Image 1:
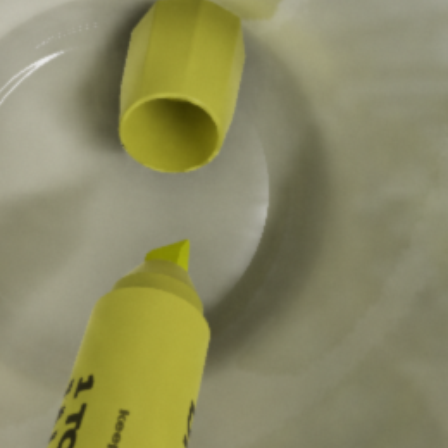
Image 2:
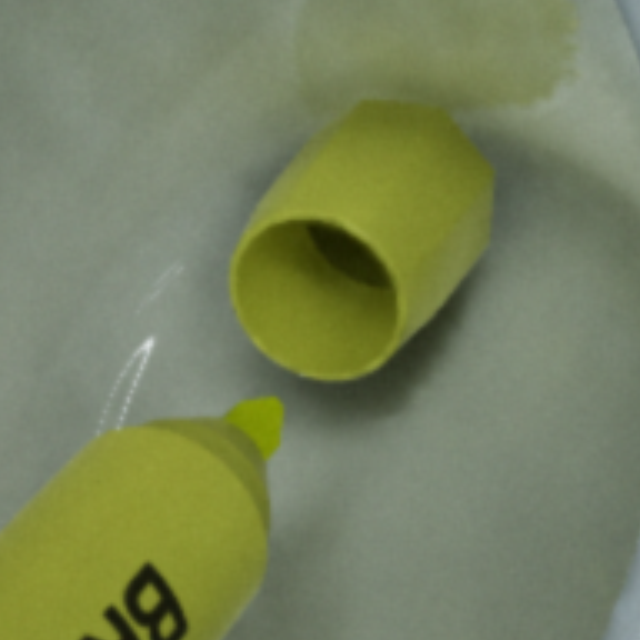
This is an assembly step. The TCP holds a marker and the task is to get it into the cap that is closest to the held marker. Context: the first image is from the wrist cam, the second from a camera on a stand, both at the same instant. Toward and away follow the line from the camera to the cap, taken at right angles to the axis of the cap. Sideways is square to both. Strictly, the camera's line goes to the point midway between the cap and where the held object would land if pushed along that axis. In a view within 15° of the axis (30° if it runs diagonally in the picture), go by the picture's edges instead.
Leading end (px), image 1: (176, 241)
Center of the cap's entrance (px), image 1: (170, 135)
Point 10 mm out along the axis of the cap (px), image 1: (161, 180)
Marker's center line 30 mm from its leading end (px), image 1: (130, 413)
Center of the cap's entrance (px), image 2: (315, 297)
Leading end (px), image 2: (264, 413)
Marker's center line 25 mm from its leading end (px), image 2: (108, 592)
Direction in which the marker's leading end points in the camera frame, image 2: [0.40, -0.39, 0.83]
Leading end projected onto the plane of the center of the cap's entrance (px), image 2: (355, 291)
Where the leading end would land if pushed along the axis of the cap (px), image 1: (193, 141)
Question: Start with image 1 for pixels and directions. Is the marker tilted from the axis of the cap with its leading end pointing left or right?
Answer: Right
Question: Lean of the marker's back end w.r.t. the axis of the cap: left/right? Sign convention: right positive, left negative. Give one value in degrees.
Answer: -3.4
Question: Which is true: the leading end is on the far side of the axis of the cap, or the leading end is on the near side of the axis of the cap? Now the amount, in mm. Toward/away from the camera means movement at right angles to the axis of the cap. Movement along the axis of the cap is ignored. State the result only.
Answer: 0 mm
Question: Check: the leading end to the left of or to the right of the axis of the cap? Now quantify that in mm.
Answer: Right, 4 mm
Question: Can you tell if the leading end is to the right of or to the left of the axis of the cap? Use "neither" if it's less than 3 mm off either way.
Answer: Right
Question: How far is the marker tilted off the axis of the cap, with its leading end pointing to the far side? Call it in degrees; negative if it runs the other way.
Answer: 0.9
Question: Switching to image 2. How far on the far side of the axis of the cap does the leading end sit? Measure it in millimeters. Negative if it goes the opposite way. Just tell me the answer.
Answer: -3
